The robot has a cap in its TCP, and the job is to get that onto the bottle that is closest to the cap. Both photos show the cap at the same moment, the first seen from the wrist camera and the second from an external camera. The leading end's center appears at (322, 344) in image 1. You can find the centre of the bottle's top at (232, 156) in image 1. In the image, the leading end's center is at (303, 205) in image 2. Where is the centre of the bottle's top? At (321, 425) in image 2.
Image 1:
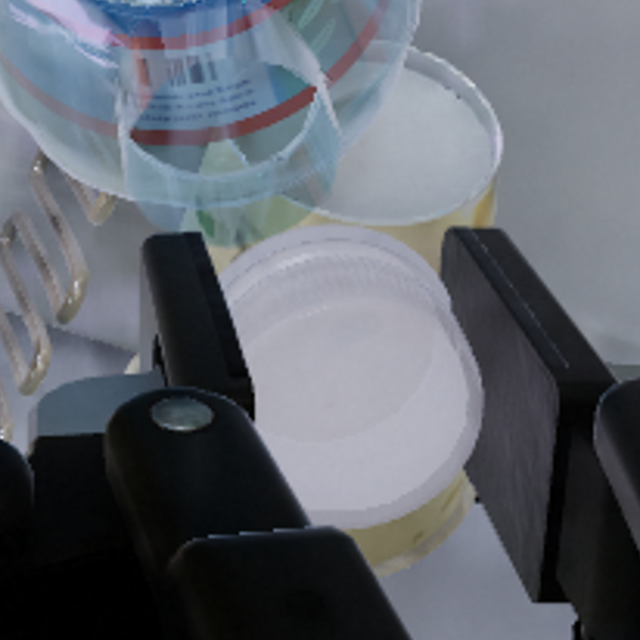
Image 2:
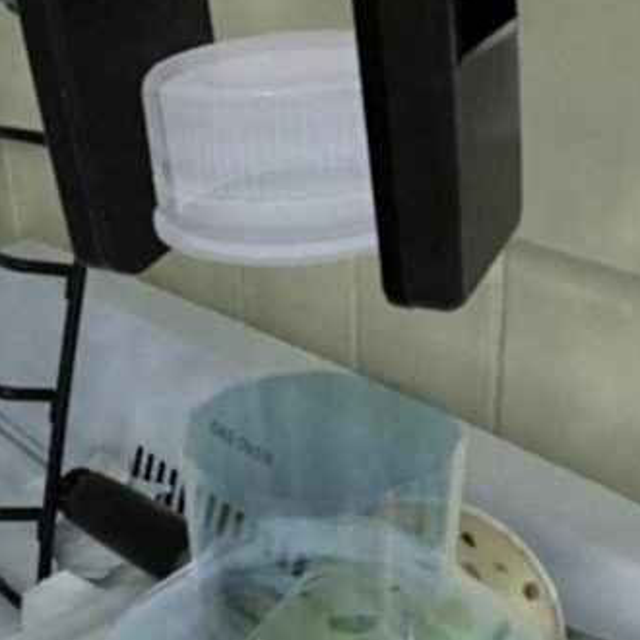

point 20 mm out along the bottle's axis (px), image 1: (256, 255)
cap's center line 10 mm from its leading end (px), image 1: (341, 393)
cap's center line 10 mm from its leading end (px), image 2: (294, 106)
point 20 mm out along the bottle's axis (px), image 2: (316, 198)
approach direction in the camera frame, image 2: [0.04, 0.83, 0.56]
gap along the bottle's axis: 15.1 mm
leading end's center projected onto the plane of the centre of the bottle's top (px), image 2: (307, 350)
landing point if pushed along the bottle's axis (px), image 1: (299, 266)
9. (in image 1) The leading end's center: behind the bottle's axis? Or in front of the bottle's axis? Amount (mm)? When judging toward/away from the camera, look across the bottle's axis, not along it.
16.4 mm behind
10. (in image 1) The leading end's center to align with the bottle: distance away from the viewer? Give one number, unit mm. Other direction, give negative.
-16.4
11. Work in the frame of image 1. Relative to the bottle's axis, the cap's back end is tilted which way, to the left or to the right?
right
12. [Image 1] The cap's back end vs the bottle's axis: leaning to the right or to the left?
right
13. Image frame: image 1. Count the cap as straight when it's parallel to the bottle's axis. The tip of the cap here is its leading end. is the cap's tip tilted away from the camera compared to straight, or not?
yes
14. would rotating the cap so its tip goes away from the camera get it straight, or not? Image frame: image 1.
no
